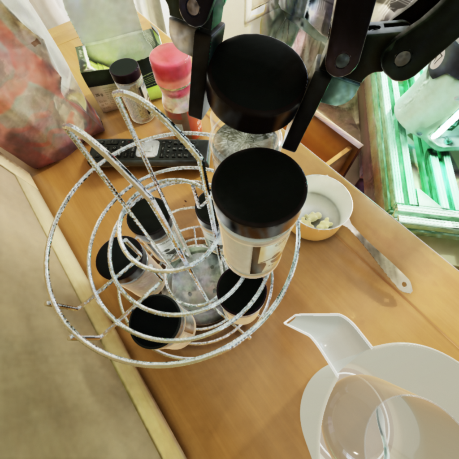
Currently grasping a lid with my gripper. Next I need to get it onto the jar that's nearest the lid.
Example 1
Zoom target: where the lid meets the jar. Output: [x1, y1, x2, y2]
[160, 20, 340, 200]
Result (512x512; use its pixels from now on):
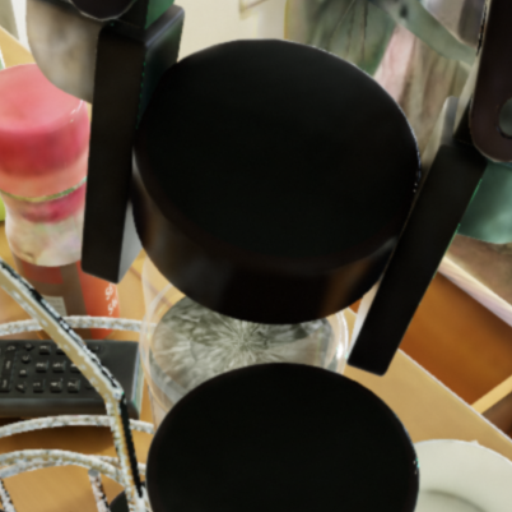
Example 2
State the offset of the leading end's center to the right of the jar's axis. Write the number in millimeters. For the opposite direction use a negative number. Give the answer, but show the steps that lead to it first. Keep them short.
Leading end at (265, 211), jar at (243, 329)
Gap along the axis ≈ 30.6 mm
Pushed straight on, it lands at (258, 345)
Its miss has a component of 15.3 px right
Scale that way ≈ 4.83 px/mm
Offset = 15.3 / 4.83 = 3.2 mm
Answer: 3.2
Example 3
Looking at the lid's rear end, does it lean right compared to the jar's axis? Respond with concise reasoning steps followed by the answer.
Leading end at (265, 211)
10 mm back along its center line: (277, 161)
If it were straight, that would be at (268, 153)
The difference has a component of 8.8 px right
At about 6.45 px/mm, that's 8.8 / 6.45 = 1.4 mm
Its rear end leans asin(1.4 / 10) = 8° that way, so its leading end points left
Answer: yes
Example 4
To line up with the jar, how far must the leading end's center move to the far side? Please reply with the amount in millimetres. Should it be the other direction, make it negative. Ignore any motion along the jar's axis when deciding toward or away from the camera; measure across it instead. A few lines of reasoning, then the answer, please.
Leading end at (265, 211), jar at (243, 329)
Gap along the axis ≈ 30.6 mm
Pushed straight on, it lands at (258, 345)
Its miss has a component of 15.8 px to the near side
Scale that way ≈ 3.65 px/mm
Offset = 15.8 / 3.65 = 4.3 mm
Answer: 4.3
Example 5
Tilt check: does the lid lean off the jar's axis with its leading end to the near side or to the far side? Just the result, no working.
far side
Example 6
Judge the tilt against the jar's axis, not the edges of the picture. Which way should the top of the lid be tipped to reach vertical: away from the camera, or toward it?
away
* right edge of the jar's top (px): (349, 331)
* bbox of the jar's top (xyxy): [139, 254, 350, 413]
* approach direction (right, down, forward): [0.04, 0.43, 0.90]
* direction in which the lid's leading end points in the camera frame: [-0.09, 0.28, 0.96]
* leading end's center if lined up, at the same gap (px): (247, 194)
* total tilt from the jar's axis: 12°
